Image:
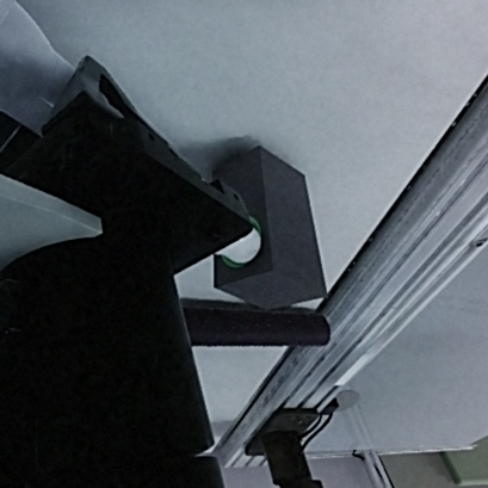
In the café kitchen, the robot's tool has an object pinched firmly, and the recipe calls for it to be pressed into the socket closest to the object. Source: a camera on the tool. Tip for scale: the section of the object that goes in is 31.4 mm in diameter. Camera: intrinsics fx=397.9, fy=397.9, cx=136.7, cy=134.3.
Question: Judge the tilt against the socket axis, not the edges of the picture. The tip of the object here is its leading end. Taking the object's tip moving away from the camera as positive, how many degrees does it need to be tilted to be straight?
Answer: -6°

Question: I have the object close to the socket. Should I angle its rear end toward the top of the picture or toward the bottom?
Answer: Bottom

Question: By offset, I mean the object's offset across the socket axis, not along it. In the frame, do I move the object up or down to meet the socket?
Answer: up

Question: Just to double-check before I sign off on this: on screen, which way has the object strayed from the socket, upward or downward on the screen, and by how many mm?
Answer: Downward, 1 mm

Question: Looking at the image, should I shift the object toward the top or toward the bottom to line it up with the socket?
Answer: Shift it toward the top of the image.

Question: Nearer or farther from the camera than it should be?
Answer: nearer

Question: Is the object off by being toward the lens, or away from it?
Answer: Toward the lens, 9 mm.

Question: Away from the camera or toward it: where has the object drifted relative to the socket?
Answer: Toward it
